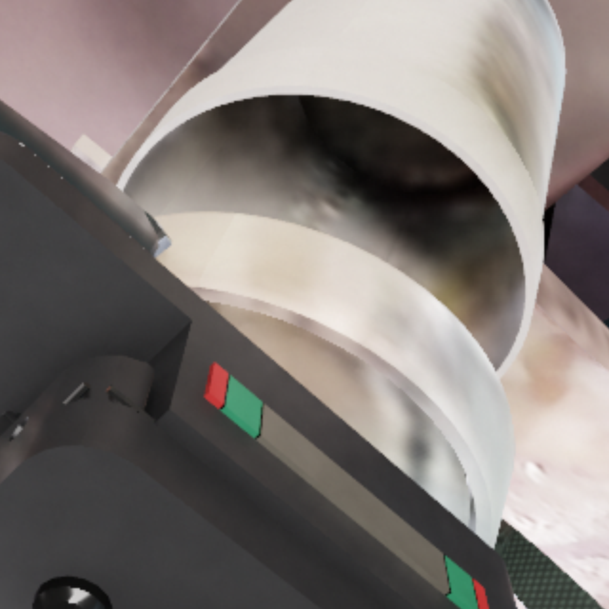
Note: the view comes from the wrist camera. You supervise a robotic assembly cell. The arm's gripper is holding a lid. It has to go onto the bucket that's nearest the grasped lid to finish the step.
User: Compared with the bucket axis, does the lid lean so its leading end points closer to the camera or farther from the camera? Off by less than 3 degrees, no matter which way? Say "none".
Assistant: none
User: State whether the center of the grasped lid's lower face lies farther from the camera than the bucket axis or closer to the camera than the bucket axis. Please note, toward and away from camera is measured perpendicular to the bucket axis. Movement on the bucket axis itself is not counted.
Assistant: Farther
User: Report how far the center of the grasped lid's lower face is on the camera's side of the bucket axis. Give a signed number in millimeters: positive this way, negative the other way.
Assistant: -9
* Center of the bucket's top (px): [302, 285]
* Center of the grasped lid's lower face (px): [251, 413]
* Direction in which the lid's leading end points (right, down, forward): [0.34, -0.69, 0.64]
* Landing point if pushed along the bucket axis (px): [294, 315]
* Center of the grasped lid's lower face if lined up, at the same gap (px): [258, 383]
